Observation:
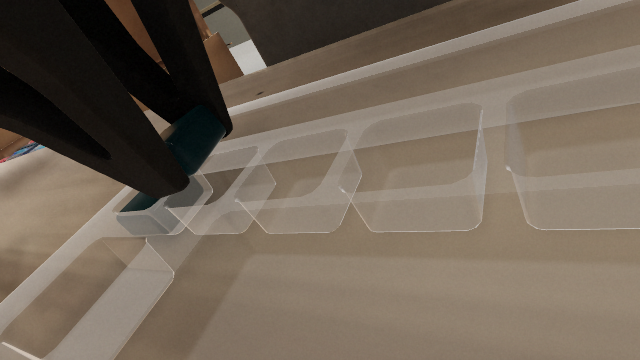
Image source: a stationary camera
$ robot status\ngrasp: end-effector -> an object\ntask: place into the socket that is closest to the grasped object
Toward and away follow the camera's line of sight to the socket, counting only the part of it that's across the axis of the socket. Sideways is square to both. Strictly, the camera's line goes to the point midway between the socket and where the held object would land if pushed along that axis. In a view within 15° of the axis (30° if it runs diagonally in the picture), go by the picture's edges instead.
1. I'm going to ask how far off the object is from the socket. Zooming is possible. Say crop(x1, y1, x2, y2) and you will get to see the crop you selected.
crop(100, 90, 290, 280)
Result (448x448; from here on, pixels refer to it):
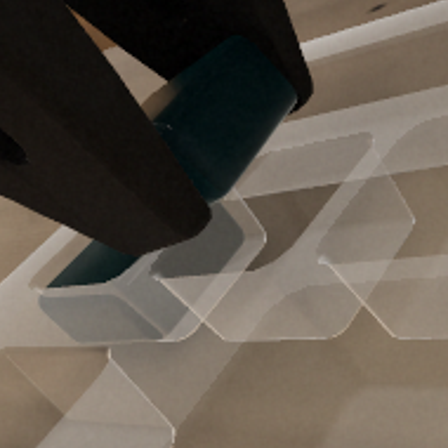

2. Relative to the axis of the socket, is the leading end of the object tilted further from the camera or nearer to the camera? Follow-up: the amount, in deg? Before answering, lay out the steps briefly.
If it were straight, the object would be seen about 72° from end-on
It's seen about 79° from end-on
Its top leans 79 - 72 = 7° further from the camera, so its leading end points nearer to the camera
Final answer: 7 degrees nearer

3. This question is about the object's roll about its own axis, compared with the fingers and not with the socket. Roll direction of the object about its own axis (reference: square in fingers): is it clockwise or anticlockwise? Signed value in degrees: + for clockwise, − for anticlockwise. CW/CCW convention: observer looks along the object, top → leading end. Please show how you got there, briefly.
Across its leading end, its midline runs from (172, 233) to (259, 120)
Square in the fingers, that would run from (163, 237) to (268, 115)
So it's rolled about 11° anticlockwise
Final answer: -11

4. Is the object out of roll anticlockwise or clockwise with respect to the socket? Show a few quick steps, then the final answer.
Across its leading end, its midline runs from (172, 233) to (259, 120)
Matched to the socket, that would run from (164, 236) to (267, 116)
So it's rolled about 9° anticlockwise
Final answer: Anticlockwise

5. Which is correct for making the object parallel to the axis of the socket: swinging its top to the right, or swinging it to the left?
Right
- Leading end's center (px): (219, 172)
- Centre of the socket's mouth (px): (261, 203)
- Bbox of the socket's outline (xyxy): [139, 130, 382, 278]
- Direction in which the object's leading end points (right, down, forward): [0.59, 0.68, 0.44]
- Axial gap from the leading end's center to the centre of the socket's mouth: 5.1 mm
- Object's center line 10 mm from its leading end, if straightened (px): (161, 100)
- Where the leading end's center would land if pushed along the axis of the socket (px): (246, 206)
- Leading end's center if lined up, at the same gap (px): (234, 169)
